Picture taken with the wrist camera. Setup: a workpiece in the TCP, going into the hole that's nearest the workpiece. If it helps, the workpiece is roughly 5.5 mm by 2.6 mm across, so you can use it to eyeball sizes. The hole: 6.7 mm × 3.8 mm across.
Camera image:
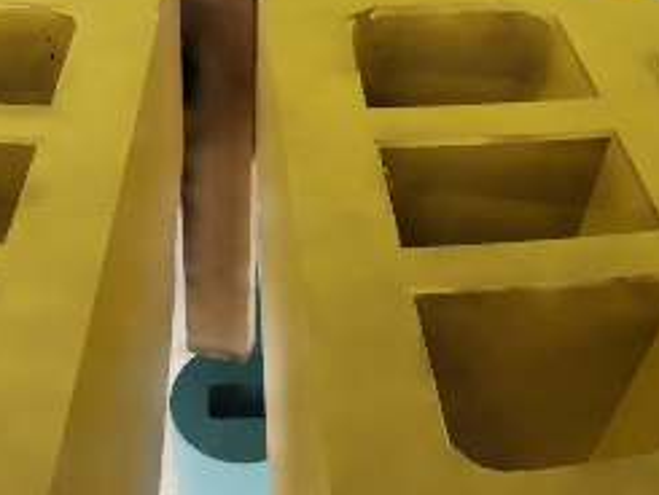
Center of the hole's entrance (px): [243, 400]
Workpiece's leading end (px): [220, 348]
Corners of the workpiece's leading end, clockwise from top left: [192, 331], [255, 342], [249, 366], [185, 355]
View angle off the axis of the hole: 24.8 degrees
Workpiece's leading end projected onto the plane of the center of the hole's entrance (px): [220, 408]
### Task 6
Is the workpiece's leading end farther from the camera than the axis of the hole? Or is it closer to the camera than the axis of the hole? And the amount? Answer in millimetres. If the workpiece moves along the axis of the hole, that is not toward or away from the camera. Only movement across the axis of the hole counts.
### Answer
Closer, 0.8 mm
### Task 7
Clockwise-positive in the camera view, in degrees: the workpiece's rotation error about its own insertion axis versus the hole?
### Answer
13.4°
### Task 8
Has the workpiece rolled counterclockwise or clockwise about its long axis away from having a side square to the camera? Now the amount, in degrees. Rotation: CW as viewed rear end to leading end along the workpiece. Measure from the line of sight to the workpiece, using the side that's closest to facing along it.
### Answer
Clockwise, 12.9 degrees
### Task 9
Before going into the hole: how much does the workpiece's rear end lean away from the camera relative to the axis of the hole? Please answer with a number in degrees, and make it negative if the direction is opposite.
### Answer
4.6
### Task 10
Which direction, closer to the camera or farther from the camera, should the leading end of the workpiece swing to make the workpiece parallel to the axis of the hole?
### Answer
Farther
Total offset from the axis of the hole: 2.2 mm
